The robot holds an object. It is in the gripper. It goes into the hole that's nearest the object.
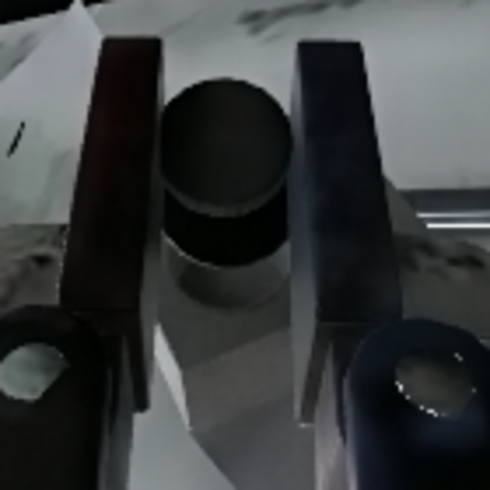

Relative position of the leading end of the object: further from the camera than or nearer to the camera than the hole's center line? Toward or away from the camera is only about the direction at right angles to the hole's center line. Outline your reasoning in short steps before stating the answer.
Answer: Leading end at (227, 201), hole at (228, 255)
Gap along the axis ≈ 28.9 mm
Pushed straight in, it lands at (233, 307)
Its miss has a component of 52.7 px nearer to the camera
Scale that way ≈ 5.02 px/mm
Offset = 52.7 / 5.02 = 10.5 mm
Answer: nearer
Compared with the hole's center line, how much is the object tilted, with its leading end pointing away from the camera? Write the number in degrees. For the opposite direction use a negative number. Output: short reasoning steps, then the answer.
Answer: If it were straight, the object would be seen about 38° from end-on
It's seen about 19° from end-on
Its tail end leans 38 - 19 = 19° nearer to the camera, so its leading end points further from the camera
Answer: +19
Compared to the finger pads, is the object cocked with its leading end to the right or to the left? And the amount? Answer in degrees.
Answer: right, 3°
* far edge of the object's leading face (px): (223, 135)
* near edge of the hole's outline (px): (231, 309)
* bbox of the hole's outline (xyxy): [167, 206, 290, 309]
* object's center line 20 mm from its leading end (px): (222, 144)
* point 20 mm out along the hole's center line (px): (224, 183)
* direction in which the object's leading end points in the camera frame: [0.12, 0.39, 0.91]
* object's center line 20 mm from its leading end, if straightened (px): (221, 98)
